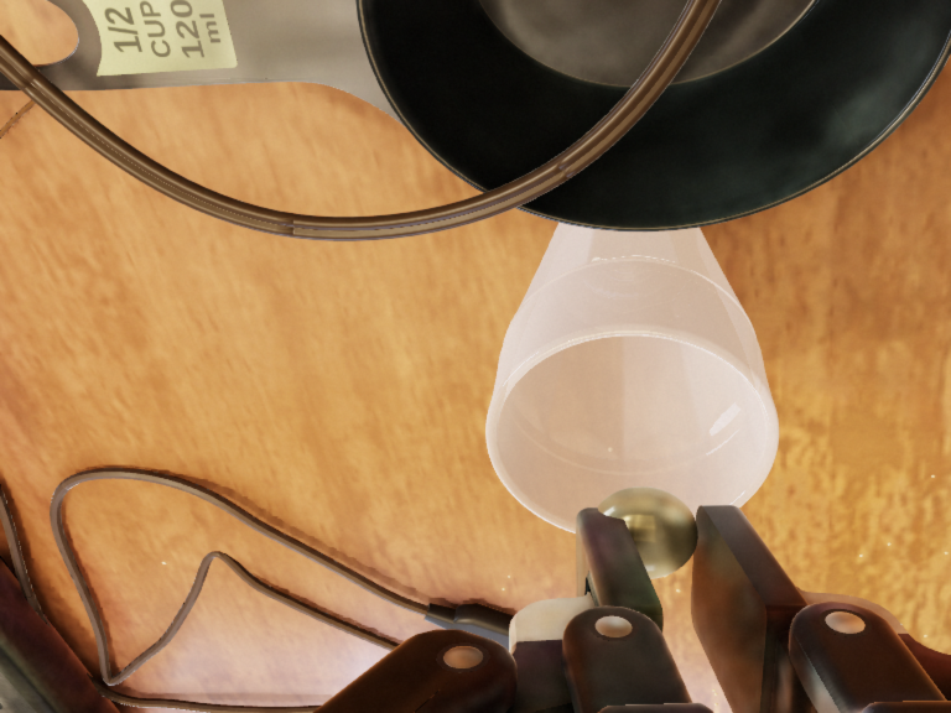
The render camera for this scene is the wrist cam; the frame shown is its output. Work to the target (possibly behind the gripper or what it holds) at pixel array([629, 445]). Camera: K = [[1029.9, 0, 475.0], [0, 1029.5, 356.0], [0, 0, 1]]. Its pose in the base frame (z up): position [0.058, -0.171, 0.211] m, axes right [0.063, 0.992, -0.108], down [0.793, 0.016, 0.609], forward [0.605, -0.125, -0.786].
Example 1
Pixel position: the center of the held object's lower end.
[642, 518]

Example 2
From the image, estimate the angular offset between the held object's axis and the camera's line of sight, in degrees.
43°

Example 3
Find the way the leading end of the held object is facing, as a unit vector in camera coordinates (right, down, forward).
[0.13, -0.57, 0.81]

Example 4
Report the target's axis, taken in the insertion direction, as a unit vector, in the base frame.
[0.00, 0.00, -1.00]

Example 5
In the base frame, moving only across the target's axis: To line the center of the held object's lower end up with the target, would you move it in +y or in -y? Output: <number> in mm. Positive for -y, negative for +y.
1.9

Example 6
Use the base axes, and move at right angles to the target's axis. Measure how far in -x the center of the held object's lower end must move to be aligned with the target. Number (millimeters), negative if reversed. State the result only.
0.5

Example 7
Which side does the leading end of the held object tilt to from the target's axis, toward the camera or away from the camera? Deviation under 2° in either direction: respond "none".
away

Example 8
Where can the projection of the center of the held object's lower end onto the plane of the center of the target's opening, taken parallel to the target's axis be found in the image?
[641, 447]

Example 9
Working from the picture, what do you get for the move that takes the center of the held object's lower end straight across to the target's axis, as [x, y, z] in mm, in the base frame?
[-0.5, -1.9, 0.0]

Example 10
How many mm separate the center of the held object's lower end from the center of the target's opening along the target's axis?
17.0 mm

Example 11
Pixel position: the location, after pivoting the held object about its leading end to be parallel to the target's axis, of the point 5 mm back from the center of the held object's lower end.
[643, 541]

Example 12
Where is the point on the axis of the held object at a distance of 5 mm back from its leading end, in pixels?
[643, 540]

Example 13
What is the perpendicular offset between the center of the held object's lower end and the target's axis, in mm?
2.0 mm
